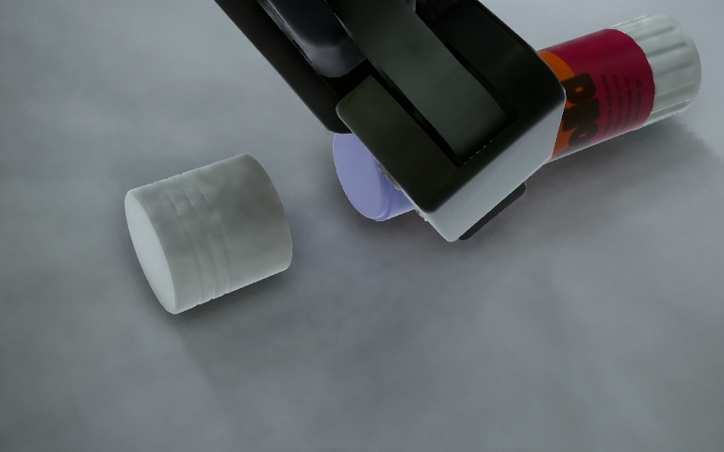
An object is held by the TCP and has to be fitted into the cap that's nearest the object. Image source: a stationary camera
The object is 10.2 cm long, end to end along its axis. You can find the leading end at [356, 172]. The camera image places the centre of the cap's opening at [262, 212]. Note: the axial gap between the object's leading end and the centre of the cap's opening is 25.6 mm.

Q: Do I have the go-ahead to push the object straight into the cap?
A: No. Move the object 1.4 mm toward the bottom of the picture and 1.3 mm to the far side. Then push it straight in.
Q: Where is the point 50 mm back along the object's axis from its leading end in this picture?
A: [518, 114]
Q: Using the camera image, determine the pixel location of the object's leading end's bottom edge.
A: [373, 219]
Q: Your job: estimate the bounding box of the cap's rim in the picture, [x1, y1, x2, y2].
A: [237, 158, 290, 265]
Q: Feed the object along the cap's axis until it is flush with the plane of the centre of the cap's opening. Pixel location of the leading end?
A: [262, 206]
